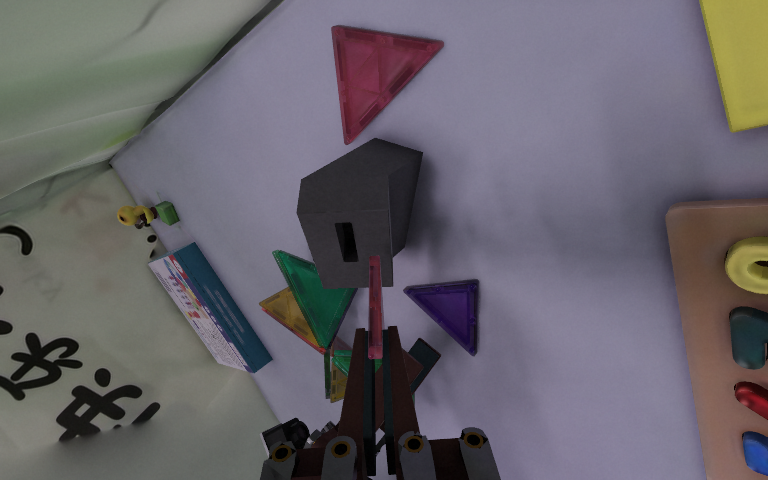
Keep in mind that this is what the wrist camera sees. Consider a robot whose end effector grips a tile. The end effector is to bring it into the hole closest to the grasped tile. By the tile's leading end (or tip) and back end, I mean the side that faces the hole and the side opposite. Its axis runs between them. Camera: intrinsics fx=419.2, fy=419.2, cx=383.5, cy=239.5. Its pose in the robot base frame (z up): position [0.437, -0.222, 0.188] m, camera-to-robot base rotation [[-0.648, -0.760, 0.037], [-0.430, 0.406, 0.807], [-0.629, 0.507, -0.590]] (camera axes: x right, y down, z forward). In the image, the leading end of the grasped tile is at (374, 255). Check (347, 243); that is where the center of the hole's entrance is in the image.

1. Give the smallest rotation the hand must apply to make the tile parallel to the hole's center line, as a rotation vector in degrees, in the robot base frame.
[13, 12, 13]

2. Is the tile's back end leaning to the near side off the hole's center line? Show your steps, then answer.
If it were straight, the tile would be seen about 58° from end-on
It's seen about 79° from end-on
Its back end leans 79 - 58 = 21° to the far side, so its leading end points to the near side
Final answer: No

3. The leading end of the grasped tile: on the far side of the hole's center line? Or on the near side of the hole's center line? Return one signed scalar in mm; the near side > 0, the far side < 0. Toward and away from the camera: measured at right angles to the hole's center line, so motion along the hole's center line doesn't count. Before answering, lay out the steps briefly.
Leading end at (374, 255), hole at (347, 243)
Gap along the axis ≈ 9.8 mm
Pushed straight in, it lands at (374, 241)
Its miss has a component of 3.1 px to the near side
Scale that way ≈ 0.98 px/mm
Offset = 3.1 / 0.98 = 3.2 mm
Final answer: 3.2

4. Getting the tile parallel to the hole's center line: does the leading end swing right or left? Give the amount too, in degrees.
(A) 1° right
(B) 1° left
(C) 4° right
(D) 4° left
C

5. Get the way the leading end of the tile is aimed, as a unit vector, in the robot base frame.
[0.78, -0.20, -0.59]

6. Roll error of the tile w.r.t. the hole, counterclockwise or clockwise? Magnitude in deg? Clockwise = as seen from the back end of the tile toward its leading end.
1° clockwise

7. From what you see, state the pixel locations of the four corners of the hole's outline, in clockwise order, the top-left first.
(334, 222), (351, 222), (358, 261), (343, 262)

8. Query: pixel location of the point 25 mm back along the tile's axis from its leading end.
(376, 300)

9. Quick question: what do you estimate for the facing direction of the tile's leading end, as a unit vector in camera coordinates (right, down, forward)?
[-0.05, -0.97, 0.22]

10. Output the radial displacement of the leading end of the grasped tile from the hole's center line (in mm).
15.8
